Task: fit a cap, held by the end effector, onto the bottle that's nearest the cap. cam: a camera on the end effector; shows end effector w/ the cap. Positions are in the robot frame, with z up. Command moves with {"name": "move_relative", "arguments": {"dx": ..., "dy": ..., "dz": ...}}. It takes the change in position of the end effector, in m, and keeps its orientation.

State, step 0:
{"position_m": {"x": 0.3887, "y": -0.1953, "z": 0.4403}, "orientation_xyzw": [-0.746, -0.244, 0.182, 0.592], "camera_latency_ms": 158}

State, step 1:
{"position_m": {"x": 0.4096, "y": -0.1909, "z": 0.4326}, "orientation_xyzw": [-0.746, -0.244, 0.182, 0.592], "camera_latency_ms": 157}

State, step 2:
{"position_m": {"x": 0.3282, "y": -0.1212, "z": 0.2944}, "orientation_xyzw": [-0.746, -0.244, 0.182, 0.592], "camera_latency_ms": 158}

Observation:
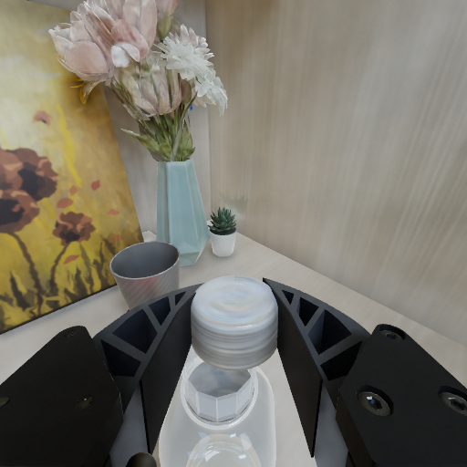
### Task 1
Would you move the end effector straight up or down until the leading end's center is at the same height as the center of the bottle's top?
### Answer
{"name": "move_relative", "arguments": {"dx": 0.0000, "dy": 0.0000, "dz": -0.0098}}
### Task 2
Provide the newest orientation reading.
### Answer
[-0.746, -0.244, 0.182, 0.592]
